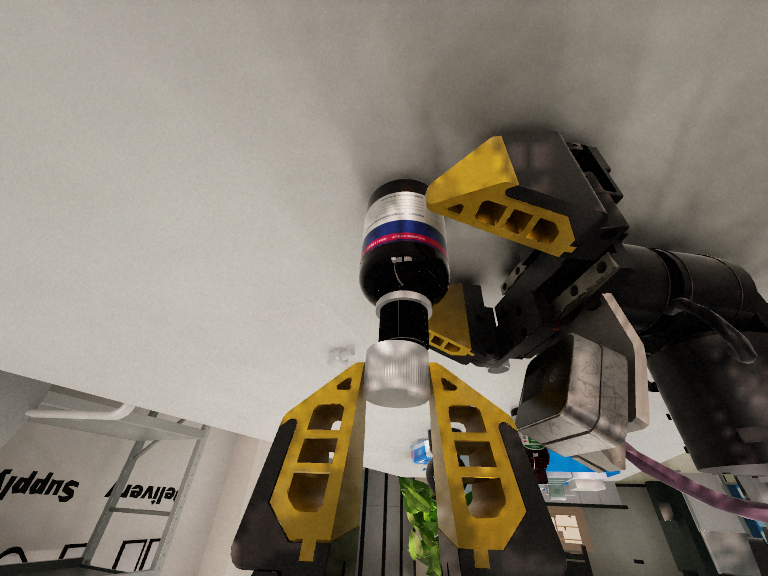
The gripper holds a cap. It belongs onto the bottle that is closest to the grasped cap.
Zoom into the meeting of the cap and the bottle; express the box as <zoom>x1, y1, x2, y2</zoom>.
<zoom>350, 310, 460, 420</zoom>
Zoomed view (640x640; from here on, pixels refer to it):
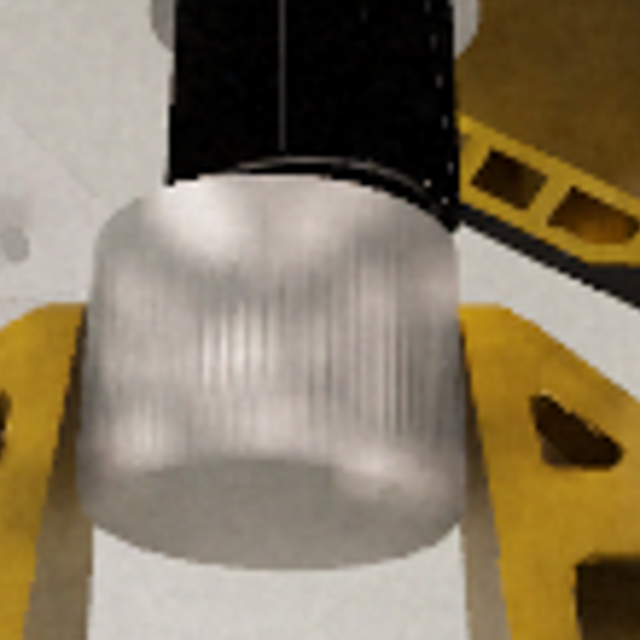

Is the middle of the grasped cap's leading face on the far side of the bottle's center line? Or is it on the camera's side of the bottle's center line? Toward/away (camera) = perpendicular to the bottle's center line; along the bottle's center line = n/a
Camera's side

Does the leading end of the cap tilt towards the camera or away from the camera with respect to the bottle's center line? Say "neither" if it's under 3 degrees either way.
neither

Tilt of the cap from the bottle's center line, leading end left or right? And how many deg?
0 degrees

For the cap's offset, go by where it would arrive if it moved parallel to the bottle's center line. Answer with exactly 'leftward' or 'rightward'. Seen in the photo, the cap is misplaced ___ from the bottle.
leftward

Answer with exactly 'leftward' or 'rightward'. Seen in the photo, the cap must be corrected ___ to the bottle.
rightward

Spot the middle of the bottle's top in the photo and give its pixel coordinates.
(311, 215)

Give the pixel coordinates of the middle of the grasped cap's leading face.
(275, 256)

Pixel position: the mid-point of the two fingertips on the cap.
(272, 325)

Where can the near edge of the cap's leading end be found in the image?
(274, 172)

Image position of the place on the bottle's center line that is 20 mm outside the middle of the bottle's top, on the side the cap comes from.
(310, 475)

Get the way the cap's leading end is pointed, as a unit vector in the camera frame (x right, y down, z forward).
[0.04, -0.80, 0.60]

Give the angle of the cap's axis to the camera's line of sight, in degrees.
66 degrees

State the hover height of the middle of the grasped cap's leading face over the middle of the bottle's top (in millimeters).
4 mm

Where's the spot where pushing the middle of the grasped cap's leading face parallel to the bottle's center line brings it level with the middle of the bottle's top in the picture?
(276, 201)
